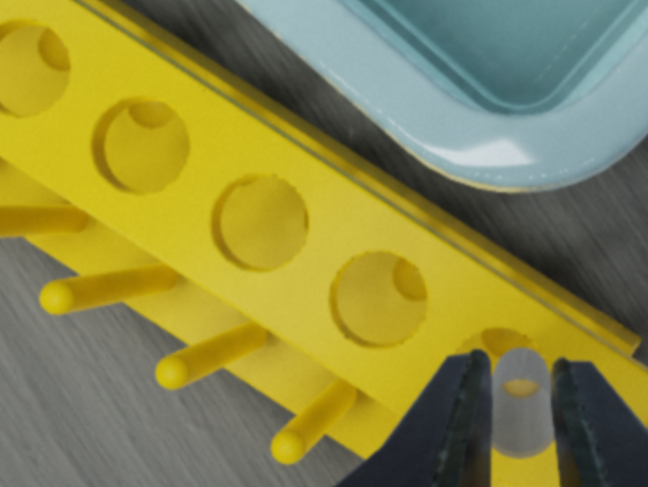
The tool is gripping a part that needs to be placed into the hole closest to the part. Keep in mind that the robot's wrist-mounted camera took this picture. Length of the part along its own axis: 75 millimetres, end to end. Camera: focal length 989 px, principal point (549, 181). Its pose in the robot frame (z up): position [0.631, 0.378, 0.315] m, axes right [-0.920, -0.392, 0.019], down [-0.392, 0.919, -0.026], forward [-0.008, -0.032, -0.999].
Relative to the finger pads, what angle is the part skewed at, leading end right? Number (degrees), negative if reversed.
0
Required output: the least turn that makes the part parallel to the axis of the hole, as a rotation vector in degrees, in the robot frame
[-4, -2, 0]
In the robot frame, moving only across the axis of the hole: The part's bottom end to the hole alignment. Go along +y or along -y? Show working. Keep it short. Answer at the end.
Move right ≈ -5.3 mm, along [-0.92, -0.39, 0.00]
Move toward the bottom of the picture ≈ 1.8 mm, along [-0.39, 0.92, 0.00]
y: -5.3 × -0.39 + 1.8 × 0.92 = 3.7 mm
Final answer: +y
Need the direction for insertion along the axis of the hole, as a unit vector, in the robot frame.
[0.00, 0.00, -1.00]
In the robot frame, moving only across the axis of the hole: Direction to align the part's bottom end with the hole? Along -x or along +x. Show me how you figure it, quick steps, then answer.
Move right ≈ -5.3 mm, along [-0.92, -0.39, 0.00]
Move toward the bottom of the picture ≈ 1.8 mm, along [-0.39, 0.92, 0.00]
x: -5.3 × -0.92 + 1.8 × -0.39 = 4.2 mm
Final answer: +x
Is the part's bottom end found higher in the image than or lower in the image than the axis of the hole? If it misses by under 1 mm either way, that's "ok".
higher
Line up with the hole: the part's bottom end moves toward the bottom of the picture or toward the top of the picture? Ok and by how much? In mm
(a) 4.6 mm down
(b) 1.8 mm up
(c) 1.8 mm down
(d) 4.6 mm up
c
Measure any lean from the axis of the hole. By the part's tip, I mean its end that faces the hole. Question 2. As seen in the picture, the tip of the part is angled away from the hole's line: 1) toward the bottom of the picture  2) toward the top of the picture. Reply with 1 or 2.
1
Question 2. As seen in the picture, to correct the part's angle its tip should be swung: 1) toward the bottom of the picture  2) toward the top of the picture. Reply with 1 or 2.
2
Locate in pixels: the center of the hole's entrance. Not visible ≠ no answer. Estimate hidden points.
(498, 377)
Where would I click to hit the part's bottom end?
(521, 372)
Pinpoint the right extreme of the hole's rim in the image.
(546, 377)
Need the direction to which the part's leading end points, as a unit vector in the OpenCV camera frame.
[-0.03, 0.11, 0.99]
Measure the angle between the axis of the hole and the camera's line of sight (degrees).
10
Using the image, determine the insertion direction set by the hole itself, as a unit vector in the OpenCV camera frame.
[-0.02, 0.03, 1.00]
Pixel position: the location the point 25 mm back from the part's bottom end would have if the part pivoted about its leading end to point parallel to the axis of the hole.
(520, 393)
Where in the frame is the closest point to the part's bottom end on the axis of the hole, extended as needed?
(497, 380)
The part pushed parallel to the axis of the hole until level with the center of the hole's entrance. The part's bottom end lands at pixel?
(521, 368)
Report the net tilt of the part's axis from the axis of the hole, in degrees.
5
